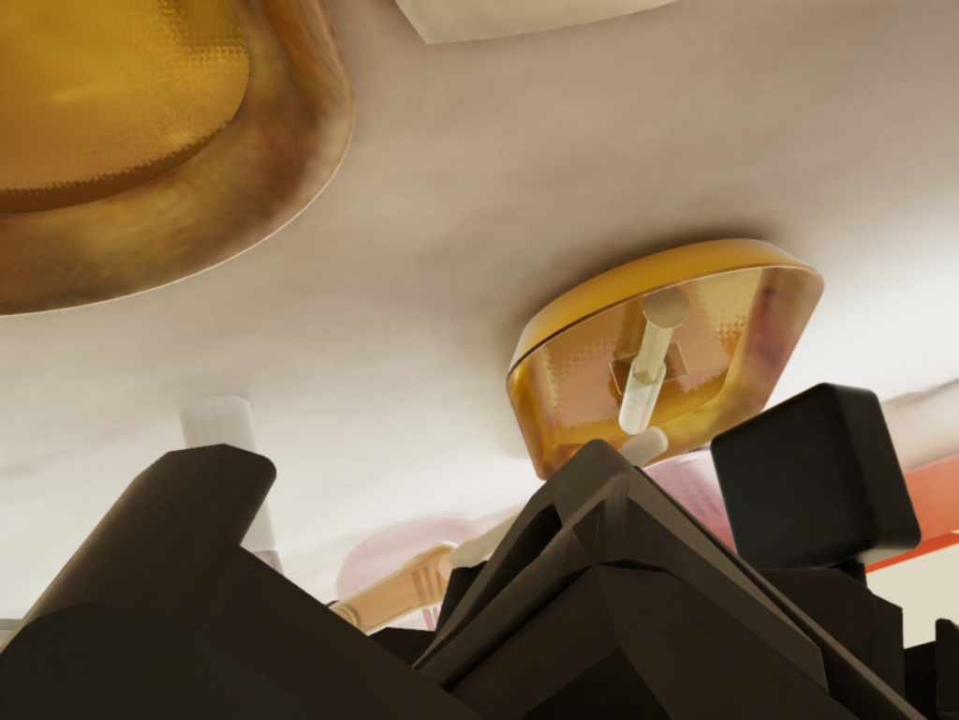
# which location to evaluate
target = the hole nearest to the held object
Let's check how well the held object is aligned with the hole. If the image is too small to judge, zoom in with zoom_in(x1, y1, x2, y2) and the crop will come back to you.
zoom_in(410, 520, 530, 640)
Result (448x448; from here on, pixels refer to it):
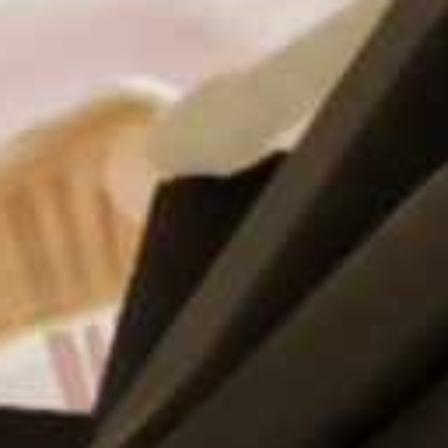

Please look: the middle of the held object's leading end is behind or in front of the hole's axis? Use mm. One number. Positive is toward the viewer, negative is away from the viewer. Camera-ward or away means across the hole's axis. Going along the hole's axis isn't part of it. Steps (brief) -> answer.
Leading end at [182, 151], hole at [150, 178]
Gap along the axis ≈ 0.3 mm
Pushed straight in, it lands at [178, 153]
Its miss has a component of 37.9 px away from the viewer
Scale that way ≈ 18.15 px/mm
Offset = 37.9 / 18.15 = 2.1 mm
Final answer: -2.1

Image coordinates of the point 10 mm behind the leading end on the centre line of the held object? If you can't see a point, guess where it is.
[306, 74]

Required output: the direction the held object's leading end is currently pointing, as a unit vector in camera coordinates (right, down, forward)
[-0.54, 0.45, 0.71]

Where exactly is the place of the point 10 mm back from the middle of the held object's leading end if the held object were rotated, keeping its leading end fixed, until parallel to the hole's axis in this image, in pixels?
[305, 72]

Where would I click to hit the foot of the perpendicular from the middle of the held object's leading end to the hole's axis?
[153, 176]
